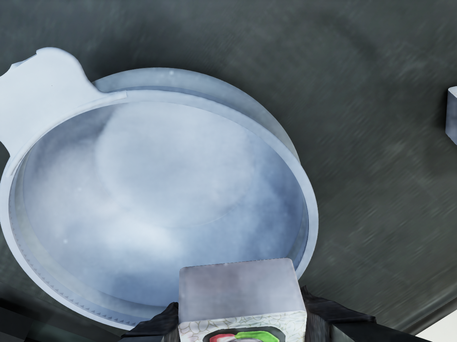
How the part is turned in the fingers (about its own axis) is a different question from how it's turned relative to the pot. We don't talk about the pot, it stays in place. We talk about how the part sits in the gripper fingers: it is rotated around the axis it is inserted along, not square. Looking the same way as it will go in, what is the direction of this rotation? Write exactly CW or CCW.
CCW

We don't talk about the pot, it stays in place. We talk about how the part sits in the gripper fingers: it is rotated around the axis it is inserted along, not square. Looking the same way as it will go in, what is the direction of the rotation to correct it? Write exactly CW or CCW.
CW

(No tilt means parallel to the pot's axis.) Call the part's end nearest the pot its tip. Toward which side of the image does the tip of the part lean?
Left

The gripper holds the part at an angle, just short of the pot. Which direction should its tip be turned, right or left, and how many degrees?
Right, 4 degrees

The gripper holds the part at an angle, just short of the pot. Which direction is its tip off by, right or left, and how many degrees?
Left, 4 degrees

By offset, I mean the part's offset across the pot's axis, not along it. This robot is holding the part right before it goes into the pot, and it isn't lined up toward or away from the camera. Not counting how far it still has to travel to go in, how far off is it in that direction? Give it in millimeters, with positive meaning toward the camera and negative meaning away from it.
-10.1 mm

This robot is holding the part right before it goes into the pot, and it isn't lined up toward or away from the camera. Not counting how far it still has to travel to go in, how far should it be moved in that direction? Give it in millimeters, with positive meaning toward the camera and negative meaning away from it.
+10.1 mm

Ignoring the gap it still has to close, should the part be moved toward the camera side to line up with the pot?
Yes

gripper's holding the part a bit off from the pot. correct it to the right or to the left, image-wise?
to the left

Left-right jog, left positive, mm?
29.6 mm
